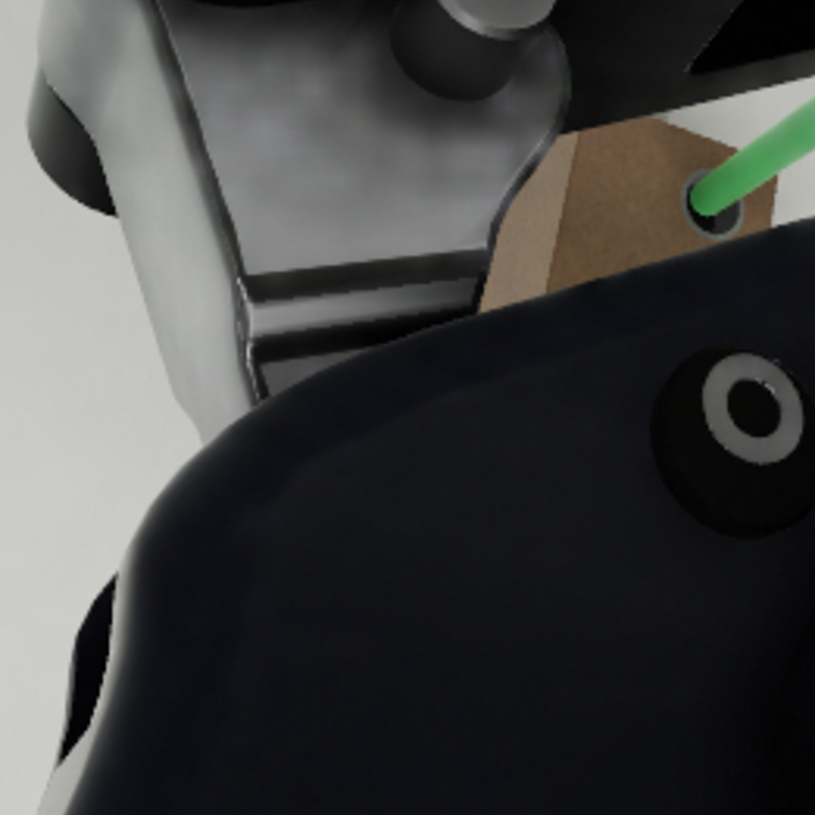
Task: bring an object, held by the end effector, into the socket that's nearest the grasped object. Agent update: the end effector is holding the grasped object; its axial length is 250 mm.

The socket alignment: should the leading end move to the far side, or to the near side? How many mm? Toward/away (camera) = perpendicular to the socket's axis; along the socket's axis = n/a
far side, 2.4 mm
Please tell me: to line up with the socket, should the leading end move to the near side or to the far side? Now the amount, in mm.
far side, 2.4 mm
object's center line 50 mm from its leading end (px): [778, 151]
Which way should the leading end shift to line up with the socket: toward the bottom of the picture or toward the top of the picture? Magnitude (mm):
down, 1.7 mm
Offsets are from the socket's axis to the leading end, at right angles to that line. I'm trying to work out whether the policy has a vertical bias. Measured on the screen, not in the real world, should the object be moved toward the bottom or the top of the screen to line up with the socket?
Bottom
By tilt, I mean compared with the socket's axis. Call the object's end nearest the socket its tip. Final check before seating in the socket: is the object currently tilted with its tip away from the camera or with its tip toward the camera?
It is tilted with its tip 15° away from the camera.
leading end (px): [707, 198]
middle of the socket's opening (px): [713, 204]
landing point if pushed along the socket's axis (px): [701, 200]
